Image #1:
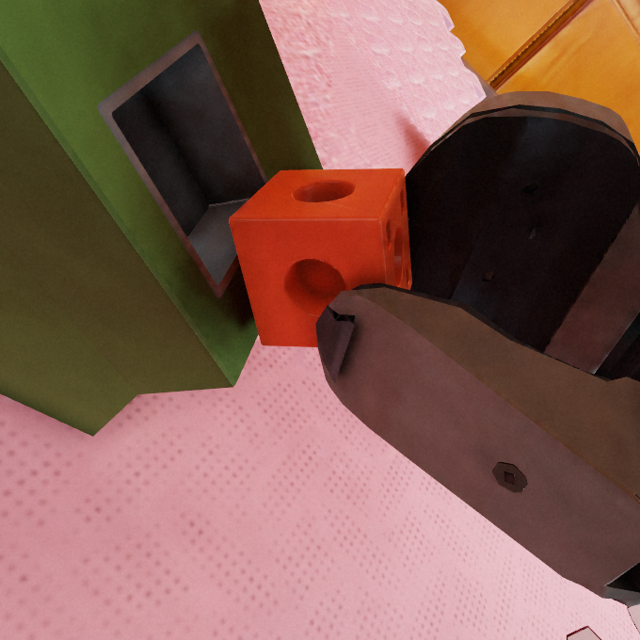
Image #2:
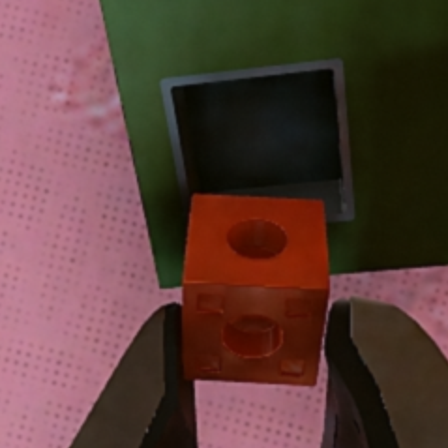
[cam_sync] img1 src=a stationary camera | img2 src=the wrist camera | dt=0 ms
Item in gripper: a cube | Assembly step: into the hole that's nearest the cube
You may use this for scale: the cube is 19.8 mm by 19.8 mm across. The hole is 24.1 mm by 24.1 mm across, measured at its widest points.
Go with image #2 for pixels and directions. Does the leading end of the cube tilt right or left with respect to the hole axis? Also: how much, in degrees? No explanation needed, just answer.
left, 1 degree

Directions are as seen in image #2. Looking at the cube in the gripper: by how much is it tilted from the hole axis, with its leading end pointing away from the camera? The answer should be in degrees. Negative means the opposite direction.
-9

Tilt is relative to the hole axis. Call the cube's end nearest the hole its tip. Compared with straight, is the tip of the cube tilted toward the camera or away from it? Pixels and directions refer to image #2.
The tip is tilted 9° toward the camera.

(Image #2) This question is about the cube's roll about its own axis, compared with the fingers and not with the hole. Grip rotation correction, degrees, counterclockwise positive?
+7°

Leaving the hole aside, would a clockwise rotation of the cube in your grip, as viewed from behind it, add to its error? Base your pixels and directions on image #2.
Yes

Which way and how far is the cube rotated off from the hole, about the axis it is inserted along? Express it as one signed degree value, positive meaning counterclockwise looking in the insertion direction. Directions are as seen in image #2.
-10°

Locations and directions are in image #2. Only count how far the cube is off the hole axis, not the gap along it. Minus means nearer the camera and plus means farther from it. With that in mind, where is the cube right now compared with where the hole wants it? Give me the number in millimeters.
+14.5 mm

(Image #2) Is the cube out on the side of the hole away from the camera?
Yes
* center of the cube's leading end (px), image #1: (270,255)
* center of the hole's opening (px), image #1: (208,163)
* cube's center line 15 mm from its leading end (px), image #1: (367,256)
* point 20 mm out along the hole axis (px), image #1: (343,137)
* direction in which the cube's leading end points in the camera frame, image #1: [-0.99, -0.03, 0.14]
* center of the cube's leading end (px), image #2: (254,245)
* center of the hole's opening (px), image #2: (260,151)
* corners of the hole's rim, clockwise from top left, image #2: (169,86), (333,68), (345,213), (195,227)
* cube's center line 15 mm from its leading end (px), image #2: (252,313)
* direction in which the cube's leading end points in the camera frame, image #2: [0.05, -0.62, 0.78]
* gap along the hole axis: 3.7 mm
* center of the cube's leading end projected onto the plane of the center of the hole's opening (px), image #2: (255,233)
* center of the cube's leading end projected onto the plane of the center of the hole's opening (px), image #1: (248,258)
